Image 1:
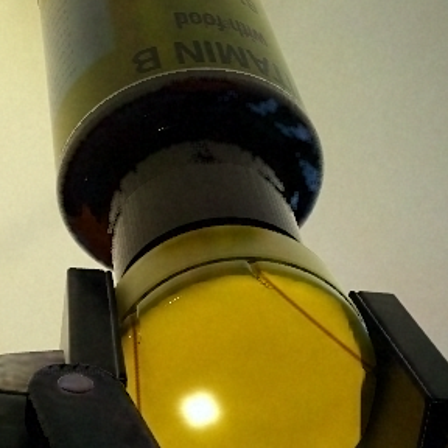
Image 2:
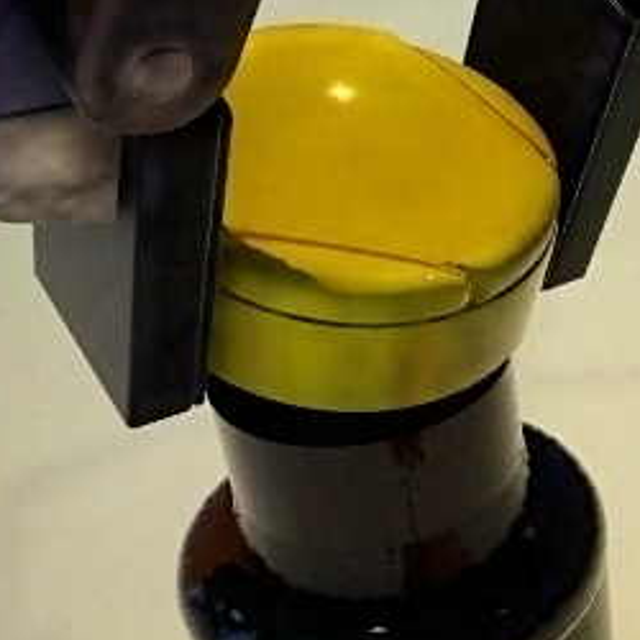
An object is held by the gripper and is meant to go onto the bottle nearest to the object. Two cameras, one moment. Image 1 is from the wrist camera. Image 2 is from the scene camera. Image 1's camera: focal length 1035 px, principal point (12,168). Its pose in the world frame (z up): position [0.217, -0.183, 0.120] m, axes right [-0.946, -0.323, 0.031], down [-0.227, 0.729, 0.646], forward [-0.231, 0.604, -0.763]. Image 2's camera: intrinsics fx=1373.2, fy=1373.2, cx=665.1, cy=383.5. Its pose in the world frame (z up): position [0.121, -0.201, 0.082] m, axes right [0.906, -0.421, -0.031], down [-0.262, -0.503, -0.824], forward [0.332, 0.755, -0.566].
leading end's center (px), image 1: (224,337)
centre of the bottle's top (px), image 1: (214,287)
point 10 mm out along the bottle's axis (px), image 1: (225,333)
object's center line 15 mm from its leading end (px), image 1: (241,391)
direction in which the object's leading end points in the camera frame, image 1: [0.02, -0.37, 0.93]
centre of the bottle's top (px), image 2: (360,356)
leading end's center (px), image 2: (345,268)
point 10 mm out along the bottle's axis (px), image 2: (345,274)
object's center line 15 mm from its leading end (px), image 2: (355,151)
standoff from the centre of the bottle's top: 0.0105 m
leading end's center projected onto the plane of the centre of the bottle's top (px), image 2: (361,353)
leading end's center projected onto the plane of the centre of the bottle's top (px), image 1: (212,288)
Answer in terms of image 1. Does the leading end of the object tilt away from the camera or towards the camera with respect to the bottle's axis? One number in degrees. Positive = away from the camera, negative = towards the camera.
+18
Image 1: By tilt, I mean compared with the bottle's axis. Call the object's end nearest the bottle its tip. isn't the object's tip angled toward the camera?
no
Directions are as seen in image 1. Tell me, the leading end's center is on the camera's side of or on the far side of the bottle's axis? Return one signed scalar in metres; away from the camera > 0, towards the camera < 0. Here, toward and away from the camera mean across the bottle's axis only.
+0.0002
